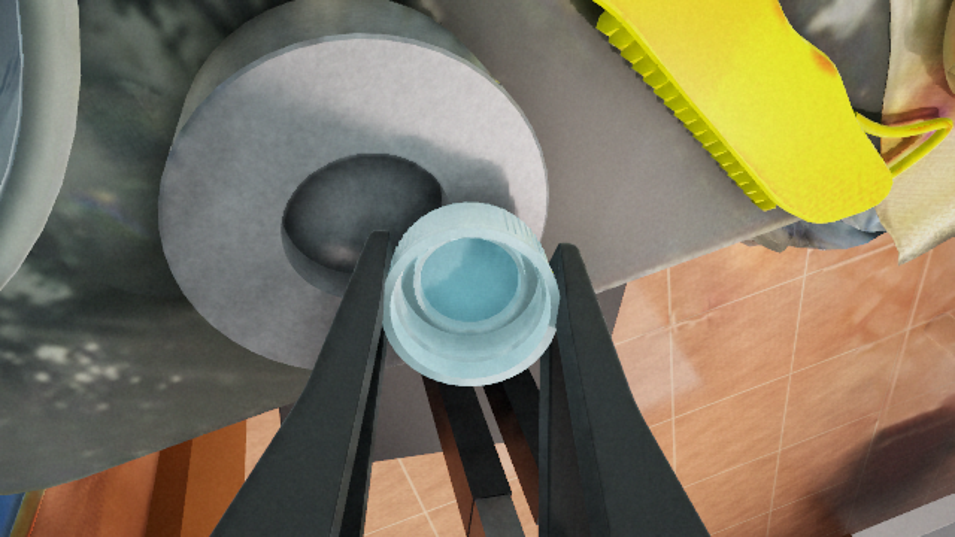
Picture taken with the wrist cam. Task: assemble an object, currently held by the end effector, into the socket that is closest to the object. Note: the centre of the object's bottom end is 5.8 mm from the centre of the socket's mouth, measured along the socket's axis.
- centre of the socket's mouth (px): (370, 231)
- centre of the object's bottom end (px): (469, 272)
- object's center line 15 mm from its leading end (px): (470, 309)
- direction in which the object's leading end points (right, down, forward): [-0.03, -0.42, 0.91]
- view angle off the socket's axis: 32°
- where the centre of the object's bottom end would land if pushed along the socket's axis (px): (462, 256)

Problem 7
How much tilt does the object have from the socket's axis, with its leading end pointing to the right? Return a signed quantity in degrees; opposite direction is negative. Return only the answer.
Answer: 11

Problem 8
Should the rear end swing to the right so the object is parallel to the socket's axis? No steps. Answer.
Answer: yes

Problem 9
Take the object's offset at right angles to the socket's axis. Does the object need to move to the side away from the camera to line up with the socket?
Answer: No

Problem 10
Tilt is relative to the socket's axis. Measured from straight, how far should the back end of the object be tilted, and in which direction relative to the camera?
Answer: 13°, away from the camera

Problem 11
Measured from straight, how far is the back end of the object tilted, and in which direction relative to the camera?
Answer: 13°, toward the camera
